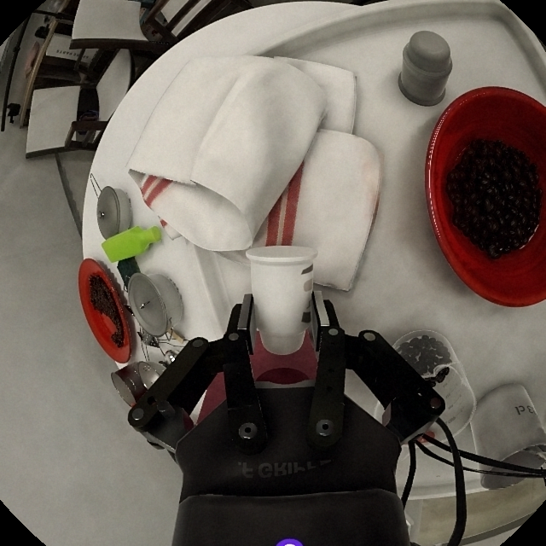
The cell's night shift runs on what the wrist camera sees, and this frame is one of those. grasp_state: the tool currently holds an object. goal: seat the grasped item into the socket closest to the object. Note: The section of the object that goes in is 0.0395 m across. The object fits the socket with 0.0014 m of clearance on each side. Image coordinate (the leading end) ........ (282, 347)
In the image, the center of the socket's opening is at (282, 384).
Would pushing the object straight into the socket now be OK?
No. Shift the object 11 mm nearer to the camera. Then slide it straight in.

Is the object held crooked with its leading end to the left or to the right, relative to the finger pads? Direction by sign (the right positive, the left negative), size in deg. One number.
-1.6
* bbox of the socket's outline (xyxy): [254, 367, 311, 403]
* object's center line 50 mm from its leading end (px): (282, 282)
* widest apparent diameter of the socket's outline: 57 px
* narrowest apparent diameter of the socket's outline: 36 px
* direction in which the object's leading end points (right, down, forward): [0.02, 0.97, 0.25]
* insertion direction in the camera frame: [0.04, 0.97, 0.25]
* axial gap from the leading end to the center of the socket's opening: 27 mm
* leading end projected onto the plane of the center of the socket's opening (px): (283, 375)
